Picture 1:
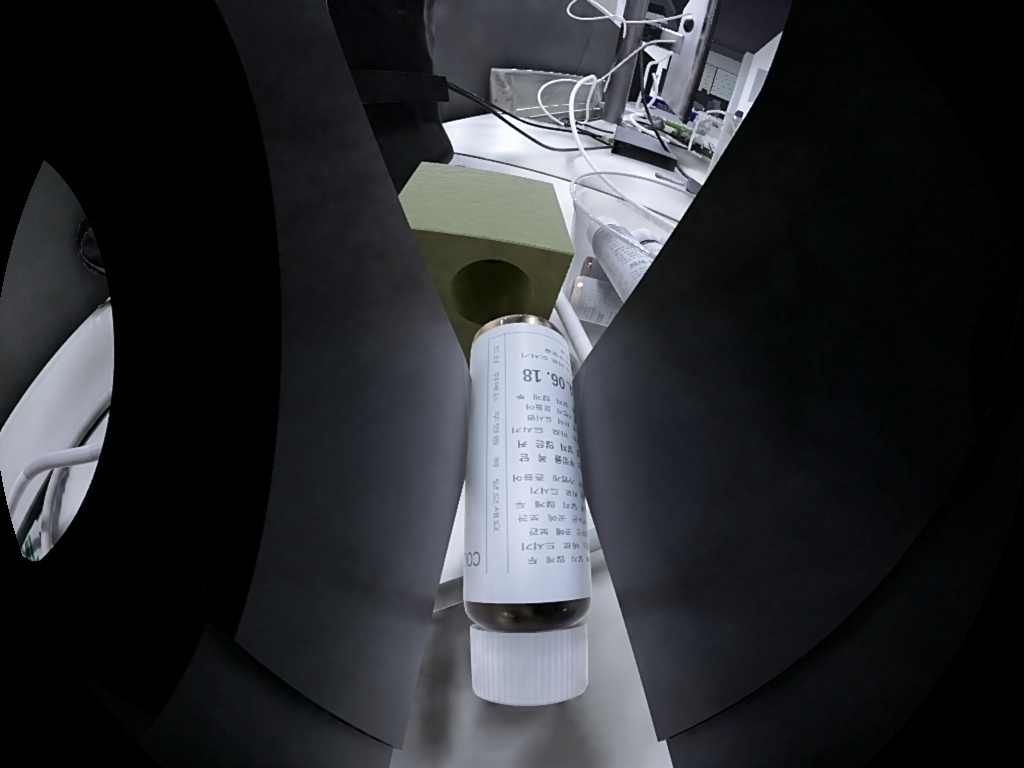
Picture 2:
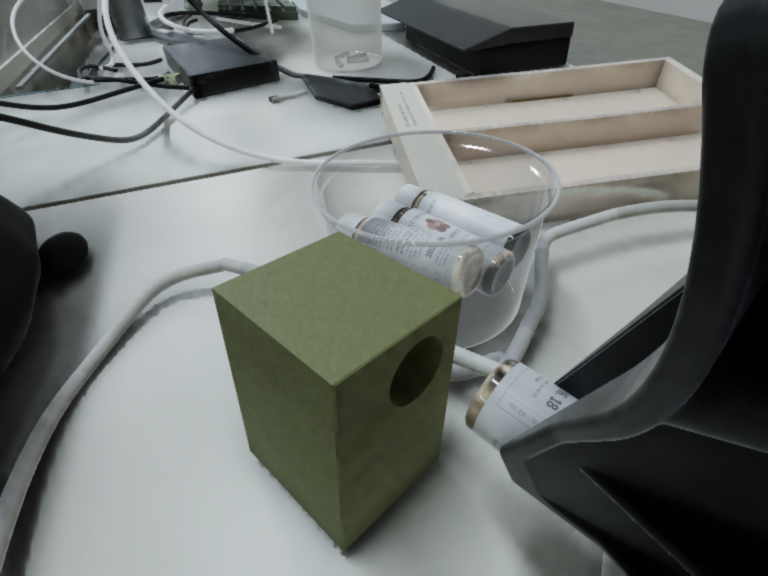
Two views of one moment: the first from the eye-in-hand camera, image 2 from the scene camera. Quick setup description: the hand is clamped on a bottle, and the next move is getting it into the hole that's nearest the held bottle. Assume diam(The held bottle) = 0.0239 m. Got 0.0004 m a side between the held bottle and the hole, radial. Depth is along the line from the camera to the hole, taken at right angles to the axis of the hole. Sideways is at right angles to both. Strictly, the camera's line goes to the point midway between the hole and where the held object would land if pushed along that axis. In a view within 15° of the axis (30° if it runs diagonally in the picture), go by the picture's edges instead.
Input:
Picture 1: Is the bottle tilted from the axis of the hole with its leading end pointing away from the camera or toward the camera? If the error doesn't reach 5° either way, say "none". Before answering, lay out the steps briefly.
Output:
If it were straight, the bottle would be seen about 45° from end-on
It's seen about 52° from end-on
Its tail end leans 52 - 45 = 7° away from the camera, so its leading end points toward the camera
So: toward
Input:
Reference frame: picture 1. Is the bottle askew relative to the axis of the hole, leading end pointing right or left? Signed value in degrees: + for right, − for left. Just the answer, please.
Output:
0
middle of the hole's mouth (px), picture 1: (491, 295)
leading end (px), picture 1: (519, 342)
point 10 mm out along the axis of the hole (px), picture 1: (490, 317)
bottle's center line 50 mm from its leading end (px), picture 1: (526, 553)
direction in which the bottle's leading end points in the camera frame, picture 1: [-0.02, -0.85, 0.52]
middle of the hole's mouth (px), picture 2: (417, 371)
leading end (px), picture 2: (487, 389)
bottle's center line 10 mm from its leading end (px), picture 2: (517, 411)
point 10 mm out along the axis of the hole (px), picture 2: (443, 389)
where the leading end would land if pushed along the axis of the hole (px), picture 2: (433, 355)
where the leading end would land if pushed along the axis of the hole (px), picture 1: (517, 294)
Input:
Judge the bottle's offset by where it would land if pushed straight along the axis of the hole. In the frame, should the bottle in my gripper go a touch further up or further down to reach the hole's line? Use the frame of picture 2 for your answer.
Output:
down
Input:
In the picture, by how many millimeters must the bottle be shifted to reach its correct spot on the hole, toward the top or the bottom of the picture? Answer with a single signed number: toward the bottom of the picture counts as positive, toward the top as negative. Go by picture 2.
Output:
+6.8 mm
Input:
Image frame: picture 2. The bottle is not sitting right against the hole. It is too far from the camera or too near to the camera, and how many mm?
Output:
Too far from the camera, by 3.4 mm.
